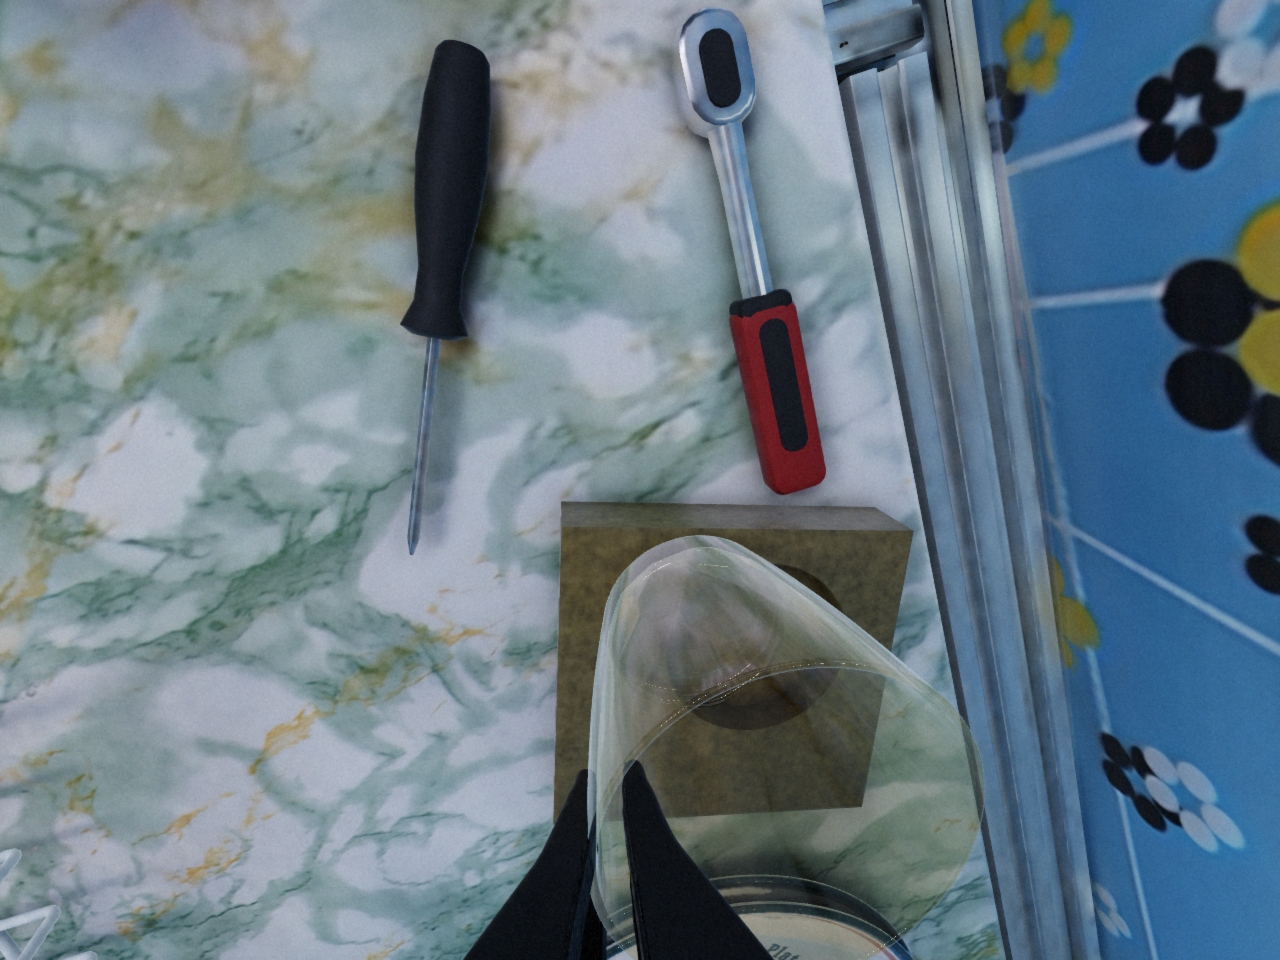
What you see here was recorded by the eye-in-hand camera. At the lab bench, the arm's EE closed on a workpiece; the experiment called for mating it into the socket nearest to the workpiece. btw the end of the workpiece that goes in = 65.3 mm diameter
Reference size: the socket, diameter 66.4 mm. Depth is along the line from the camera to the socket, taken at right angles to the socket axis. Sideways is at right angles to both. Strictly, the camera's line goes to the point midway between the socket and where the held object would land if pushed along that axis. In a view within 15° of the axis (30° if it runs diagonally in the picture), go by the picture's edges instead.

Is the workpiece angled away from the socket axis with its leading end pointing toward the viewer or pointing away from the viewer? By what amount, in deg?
Toward, 1°
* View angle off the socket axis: 36°
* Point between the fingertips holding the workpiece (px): [610, 791]
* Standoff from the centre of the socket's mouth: 1 mm
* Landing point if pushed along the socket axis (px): [691, 615]

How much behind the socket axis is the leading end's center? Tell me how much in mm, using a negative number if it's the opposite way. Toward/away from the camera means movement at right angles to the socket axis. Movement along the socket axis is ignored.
-25

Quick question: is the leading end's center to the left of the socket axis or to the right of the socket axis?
Left
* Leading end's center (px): [691, 616]
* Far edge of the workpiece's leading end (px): [727, 681]
